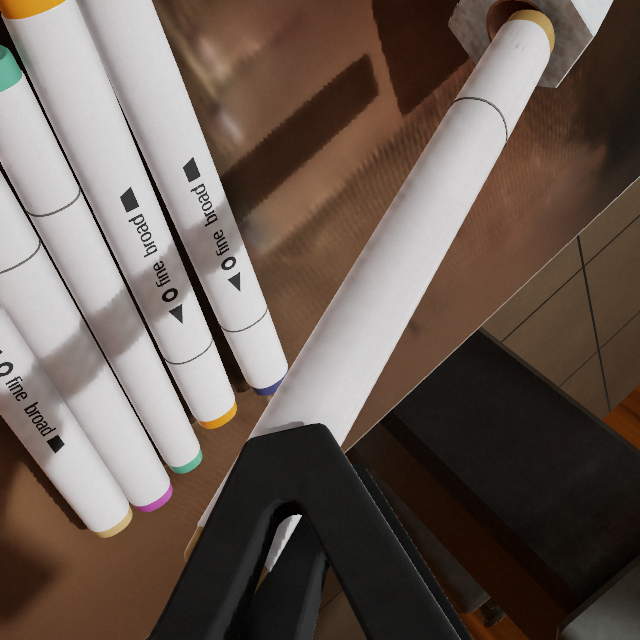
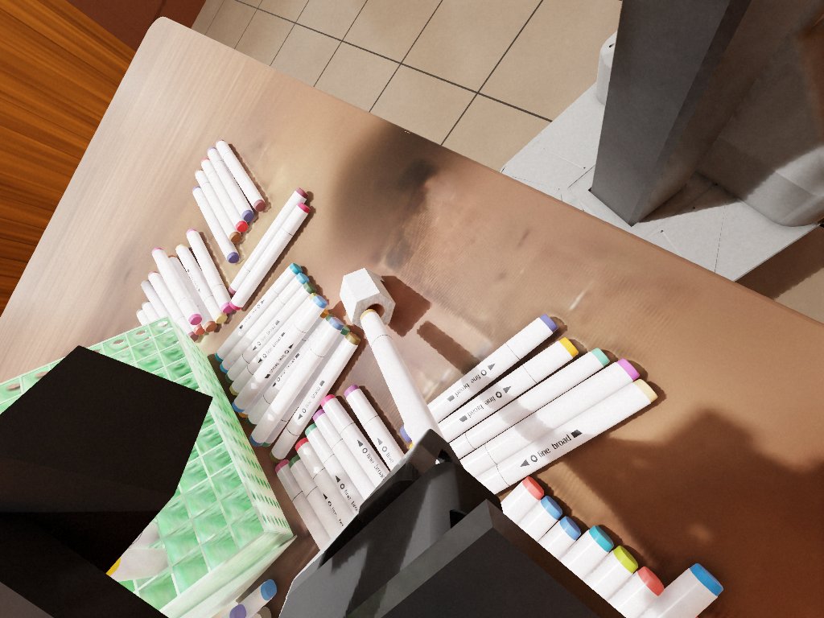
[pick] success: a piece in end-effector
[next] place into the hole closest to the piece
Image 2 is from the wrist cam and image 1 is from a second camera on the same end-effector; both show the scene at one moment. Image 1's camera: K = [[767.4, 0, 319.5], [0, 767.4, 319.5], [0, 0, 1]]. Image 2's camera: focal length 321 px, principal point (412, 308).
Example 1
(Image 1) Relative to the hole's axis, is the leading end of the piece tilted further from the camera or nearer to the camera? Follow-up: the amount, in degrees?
Further, 1 deg
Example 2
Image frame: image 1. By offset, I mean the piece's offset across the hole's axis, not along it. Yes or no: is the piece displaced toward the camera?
Yes
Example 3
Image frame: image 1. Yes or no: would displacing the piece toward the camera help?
No
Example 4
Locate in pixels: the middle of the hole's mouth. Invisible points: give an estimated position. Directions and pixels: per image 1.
(517, 30)
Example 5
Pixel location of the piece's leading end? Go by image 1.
(531, 33)
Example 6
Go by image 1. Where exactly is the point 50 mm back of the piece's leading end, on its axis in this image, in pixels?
(453, 167)
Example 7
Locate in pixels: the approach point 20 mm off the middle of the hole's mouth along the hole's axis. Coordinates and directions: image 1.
(488, 79)
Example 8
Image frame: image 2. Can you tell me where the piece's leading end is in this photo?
(368, 315)
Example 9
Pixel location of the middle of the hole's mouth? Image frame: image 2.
(373, 313)
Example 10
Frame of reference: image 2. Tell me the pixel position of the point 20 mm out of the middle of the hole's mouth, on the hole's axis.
(381, 326)
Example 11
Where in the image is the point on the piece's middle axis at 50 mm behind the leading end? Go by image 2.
(387, 356)
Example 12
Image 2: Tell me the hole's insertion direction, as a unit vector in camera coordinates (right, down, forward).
[-0.38, -0.53, 0.76]
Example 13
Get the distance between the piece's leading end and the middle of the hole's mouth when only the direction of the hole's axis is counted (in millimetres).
5.0 mm
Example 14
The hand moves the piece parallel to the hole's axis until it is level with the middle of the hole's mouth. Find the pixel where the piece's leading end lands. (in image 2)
(366, 312)
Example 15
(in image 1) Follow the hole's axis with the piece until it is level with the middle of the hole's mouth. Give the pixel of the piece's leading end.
(538, 21)
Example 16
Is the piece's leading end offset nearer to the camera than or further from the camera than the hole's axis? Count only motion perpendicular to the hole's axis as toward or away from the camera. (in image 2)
Nearer
